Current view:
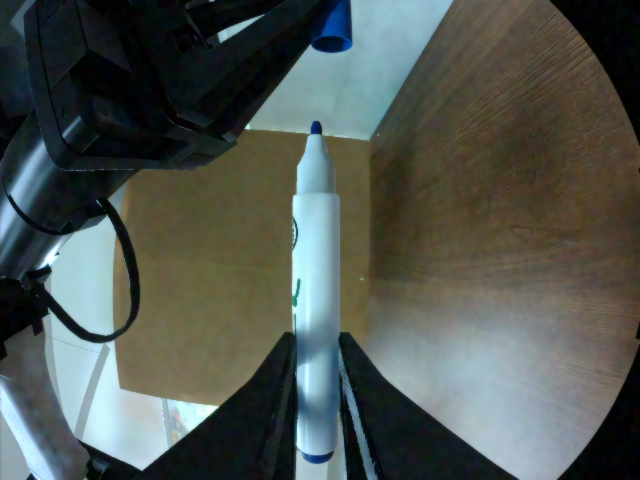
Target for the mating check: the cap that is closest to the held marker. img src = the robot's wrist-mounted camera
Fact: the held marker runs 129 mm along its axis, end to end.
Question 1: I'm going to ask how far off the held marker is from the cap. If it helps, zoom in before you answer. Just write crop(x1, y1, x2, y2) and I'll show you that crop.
crop(220, 0, 450, 230)
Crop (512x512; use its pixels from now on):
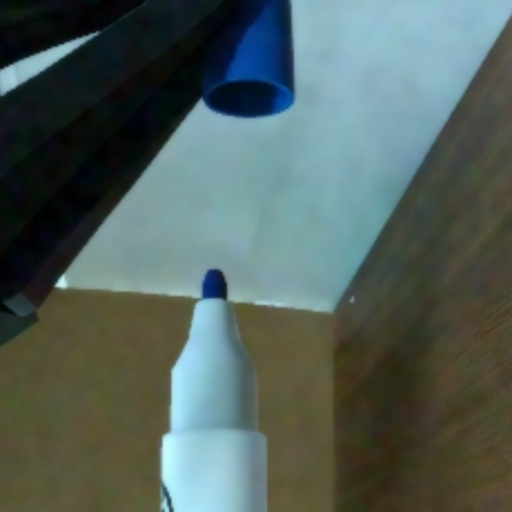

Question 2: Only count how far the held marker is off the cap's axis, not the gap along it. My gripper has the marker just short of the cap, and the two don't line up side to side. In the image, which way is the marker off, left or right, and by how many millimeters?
Left, 5 mm

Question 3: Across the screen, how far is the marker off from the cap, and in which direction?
5 mm to the left

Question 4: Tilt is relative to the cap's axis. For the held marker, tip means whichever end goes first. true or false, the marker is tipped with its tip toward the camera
false

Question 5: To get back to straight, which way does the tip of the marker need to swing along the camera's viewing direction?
Toward the camera

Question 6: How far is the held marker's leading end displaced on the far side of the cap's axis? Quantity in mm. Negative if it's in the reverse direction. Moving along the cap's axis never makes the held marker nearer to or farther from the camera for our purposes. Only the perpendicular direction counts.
0

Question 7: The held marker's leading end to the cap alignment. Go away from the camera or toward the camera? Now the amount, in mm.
0 mm
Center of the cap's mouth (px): (248, 99)
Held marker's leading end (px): (214, 268)
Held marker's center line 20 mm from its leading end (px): (214, 388)
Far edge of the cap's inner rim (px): (247, 115)
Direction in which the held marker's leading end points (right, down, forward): [0.00, -1.00, 0.02]
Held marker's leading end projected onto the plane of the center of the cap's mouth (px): (216, 99)
